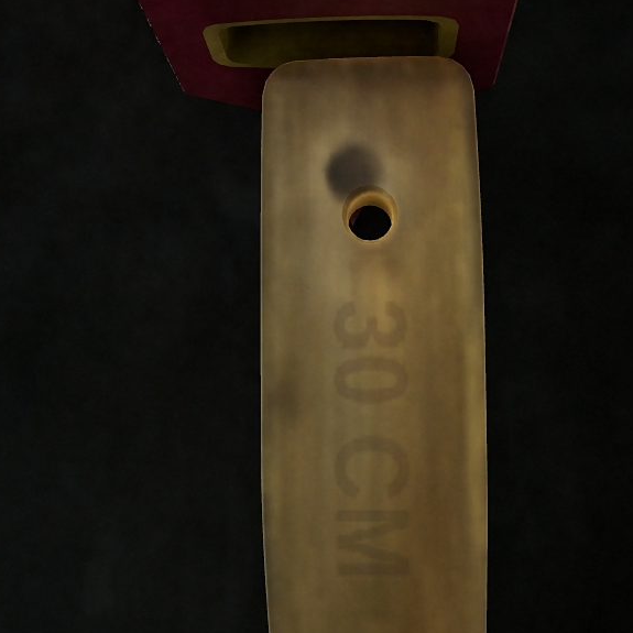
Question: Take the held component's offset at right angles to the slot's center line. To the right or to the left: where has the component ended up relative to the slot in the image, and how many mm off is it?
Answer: To the right, 4 mm
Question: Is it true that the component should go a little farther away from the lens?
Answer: No
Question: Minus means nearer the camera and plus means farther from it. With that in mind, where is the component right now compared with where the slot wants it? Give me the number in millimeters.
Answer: +2 mm
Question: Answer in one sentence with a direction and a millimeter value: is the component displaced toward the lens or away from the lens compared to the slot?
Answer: It is displaced 2 mm away from the lens.
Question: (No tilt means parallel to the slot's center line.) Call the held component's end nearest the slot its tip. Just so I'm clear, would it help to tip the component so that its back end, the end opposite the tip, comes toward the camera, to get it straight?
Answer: Yes
